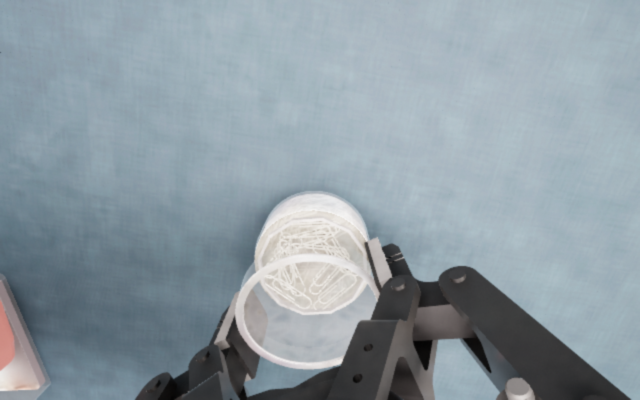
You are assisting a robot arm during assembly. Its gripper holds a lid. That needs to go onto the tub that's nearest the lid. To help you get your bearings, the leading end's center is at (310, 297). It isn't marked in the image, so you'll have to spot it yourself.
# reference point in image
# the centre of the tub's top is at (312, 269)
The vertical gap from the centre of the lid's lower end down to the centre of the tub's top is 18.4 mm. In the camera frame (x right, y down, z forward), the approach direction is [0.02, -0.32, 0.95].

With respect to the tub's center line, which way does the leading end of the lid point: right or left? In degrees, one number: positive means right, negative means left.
-4.2

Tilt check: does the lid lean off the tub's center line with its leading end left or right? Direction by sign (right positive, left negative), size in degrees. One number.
-4.2

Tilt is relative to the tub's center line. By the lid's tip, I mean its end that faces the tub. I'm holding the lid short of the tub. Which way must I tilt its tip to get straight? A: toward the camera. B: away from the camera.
B

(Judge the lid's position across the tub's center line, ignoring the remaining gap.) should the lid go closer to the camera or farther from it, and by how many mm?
closer to the camera, 3 mm

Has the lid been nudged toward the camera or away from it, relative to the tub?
Away from it
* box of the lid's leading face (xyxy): [240, 238, 379, 347]
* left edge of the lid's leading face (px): (240, 295)
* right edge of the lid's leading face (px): (378, 299)
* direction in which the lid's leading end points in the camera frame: [-0.04, -0.42, 0.91]
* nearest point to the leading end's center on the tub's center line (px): (310, 291)
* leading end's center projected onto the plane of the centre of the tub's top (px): (312, 275)
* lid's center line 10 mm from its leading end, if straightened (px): (309, 312)
